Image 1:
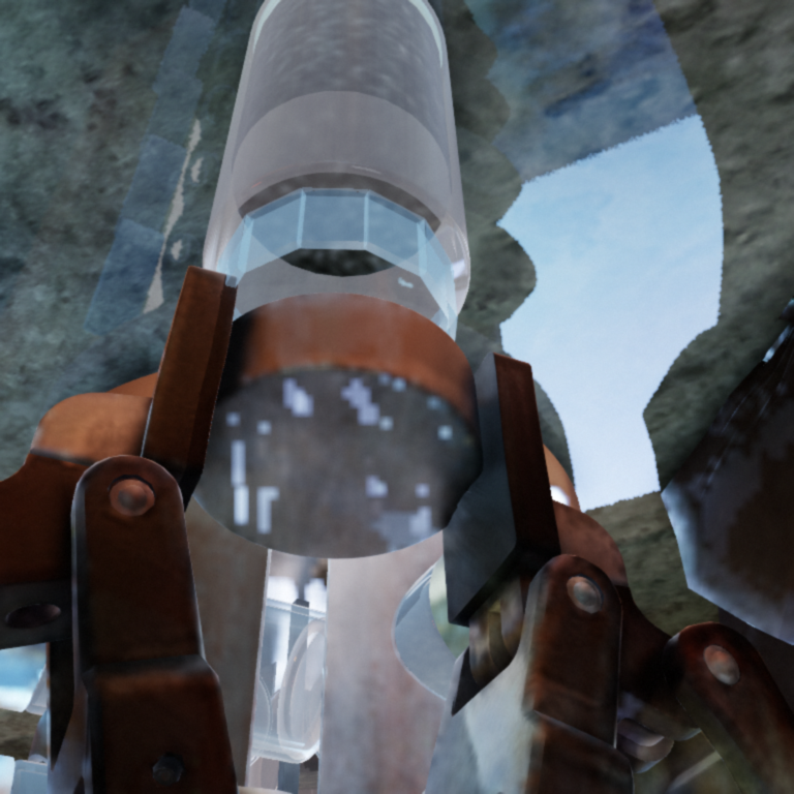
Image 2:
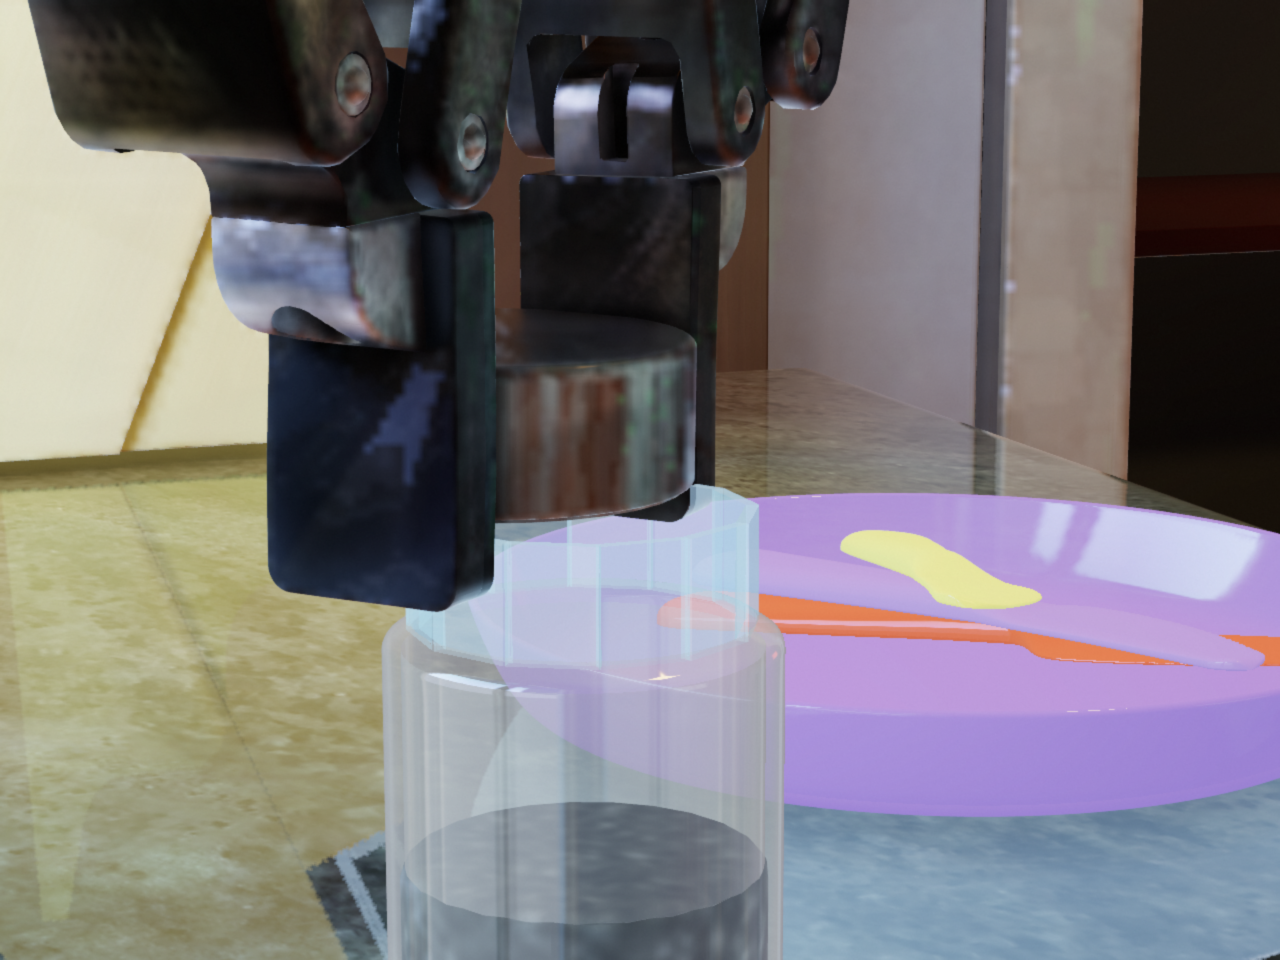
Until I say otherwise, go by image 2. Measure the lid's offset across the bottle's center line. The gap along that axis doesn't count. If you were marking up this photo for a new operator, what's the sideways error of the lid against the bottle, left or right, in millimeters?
Left, 9.7 mm
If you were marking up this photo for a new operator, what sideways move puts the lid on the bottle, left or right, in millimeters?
Right, 9.7 mm
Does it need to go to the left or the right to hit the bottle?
right
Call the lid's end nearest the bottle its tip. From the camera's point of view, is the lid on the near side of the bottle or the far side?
The far side.
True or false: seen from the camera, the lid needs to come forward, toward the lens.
True
